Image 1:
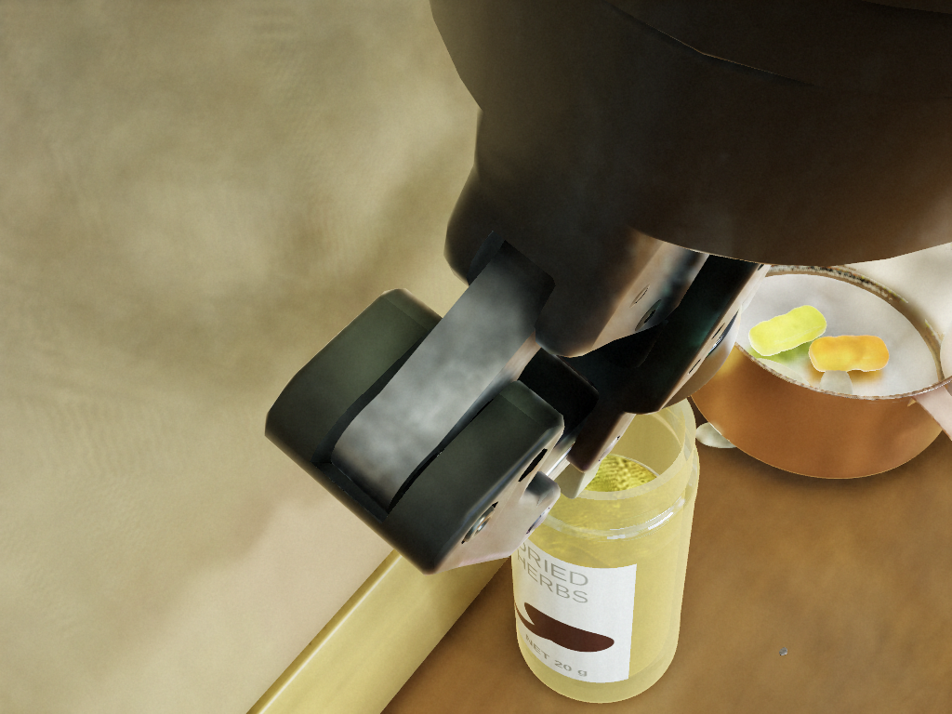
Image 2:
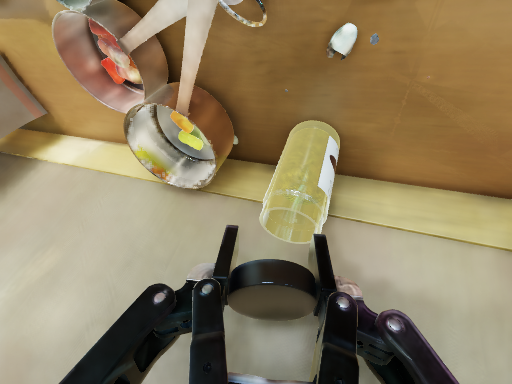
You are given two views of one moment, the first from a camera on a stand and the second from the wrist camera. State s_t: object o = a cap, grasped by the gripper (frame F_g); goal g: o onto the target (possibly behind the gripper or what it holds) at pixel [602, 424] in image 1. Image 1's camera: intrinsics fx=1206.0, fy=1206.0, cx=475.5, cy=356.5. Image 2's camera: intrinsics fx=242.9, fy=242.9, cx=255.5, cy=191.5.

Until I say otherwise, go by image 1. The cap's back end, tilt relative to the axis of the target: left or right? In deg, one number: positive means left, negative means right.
3

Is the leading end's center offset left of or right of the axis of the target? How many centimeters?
Right, 0.25 cm

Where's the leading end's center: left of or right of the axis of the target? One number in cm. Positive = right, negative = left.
0.25

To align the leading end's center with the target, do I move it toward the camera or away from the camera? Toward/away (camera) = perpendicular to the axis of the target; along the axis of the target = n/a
Away

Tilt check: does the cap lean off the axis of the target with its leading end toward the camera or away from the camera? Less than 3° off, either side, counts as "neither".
Away

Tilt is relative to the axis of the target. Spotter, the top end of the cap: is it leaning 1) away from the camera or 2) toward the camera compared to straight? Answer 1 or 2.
2
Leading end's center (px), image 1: (619, 307)
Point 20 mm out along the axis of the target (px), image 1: (604, 360)
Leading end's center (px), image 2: (271, 281)
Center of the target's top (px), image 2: (289, 226)
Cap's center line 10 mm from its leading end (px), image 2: (271, 300)
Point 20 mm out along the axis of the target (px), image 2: (280, 255)
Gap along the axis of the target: 3.63 cm
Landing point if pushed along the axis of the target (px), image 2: (288, 224)
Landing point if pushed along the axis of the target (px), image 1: (614, 430)
